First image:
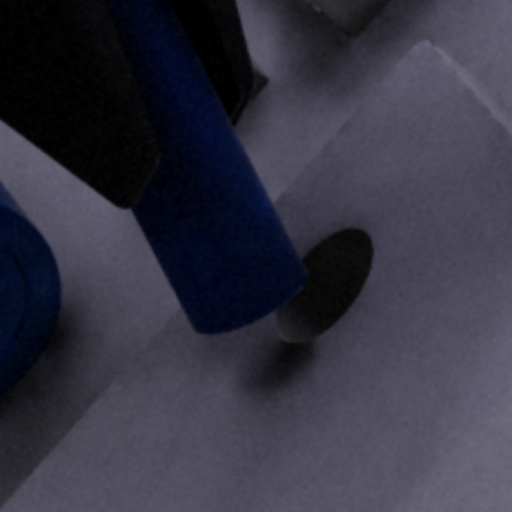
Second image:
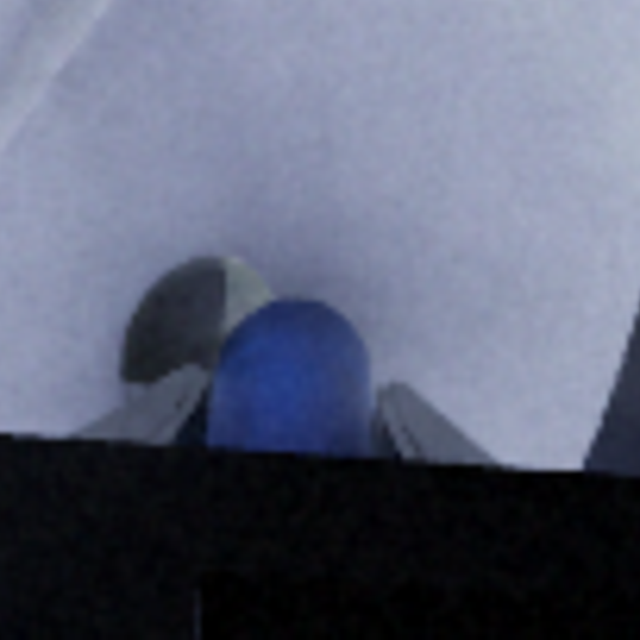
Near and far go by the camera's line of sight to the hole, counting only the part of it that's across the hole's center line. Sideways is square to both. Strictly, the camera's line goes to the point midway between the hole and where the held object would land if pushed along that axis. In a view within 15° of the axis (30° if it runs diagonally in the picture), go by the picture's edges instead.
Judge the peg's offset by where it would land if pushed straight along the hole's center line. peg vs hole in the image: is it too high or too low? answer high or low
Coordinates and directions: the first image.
low
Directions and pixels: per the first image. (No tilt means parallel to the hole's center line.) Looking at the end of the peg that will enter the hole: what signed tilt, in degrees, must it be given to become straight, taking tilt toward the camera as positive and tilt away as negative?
-11.8°
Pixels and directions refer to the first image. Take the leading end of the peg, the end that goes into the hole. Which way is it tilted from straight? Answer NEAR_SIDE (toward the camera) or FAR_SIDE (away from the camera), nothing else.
NEAR_SIDE
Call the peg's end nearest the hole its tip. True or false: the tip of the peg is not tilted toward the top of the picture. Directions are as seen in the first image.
True
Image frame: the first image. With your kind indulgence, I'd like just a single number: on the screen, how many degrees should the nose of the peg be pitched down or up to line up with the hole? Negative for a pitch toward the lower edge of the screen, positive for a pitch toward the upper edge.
+24.3°
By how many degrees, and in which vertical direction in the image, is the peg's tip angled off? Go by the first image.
24.3° down
